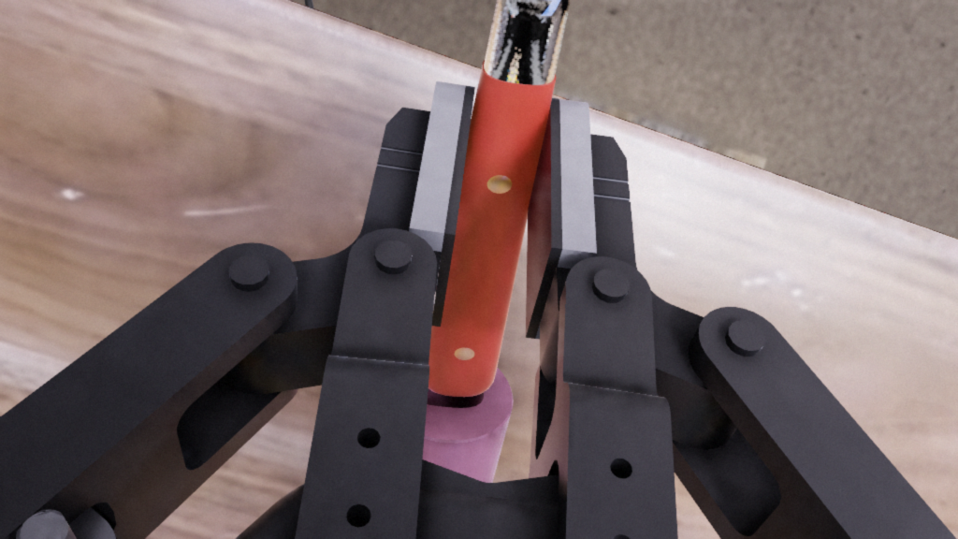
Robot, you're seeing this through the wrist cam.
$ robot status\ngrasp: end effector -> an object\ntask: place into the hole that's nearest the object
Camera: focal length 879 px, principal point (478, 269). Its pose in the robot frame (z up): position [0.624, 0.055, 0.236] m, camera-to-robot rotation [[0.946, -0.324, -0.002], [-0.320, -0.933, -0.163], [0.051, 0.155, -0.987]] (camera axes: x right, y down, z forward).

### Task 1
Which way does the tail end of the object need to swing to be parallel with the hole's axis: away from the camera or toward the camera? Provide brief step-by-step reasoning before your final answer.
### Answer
If it were straight, the object would be seen about 47° from end-on
It's seen about 36° from end-on
Its tail end leans 47 - 36 = 11° toward the camera, so its leading end points away from the camera
Answer: Away

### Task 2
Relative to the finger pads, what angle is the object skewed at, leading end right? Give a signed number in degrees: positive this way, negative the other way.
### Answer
-1

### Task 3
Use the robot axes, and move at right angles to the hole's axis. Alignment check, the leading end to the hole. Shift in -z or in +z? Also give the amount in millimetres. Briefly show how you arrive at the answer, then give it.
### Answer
Move right ≈ -1.9 mm, along [0.86, -0.50, 0.08]
Move away from the camera ≈ 5.4 mm, along [0.29, 0.36, -0.89]
z: -1.9 × 0.08 + 5.4 × -0.89 = -5.0 mm
Answer: -z, 5.0 mm

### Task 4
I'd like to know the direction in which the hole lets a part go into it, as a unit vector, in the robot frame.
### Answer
[-0.42, -0.79, -0.45]

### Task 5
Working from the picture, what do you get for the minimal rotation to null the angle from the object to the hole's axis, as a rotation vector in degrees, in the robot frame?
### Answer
[-9, 6, -1]

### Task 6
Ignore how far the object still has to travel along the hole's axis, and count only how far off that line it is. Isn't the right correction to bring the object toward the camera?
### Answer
No

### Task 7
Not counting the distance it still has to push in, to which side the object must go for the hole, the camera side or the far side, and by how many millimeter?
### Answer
To the far side, 5.4 mm.

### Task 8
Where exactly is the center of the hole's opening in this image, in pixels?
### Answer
(445, 389)

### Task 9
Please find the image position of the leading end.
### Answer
(454, 386)

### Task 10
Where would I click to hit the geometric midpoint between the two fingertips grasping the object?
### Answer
(501, 158)

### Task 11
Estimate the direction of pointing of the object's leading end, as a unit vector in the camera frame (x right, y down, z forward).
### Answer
[-0.14, 0.68, 0.72]

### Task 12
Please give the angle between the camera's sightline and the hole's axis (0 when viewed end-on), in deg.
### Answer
47 deg

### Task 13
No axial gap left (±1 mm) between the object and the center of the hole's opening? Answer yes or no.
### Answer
No

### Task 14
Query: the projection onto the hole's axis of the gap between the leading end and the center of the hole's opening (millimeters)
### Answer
6.4 mm

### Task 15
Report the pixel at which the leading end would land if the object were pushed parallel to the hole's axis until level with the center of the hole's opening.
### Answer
(450, 405)

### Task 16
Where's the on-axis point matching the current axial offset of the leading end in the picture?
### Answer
(449, 369)
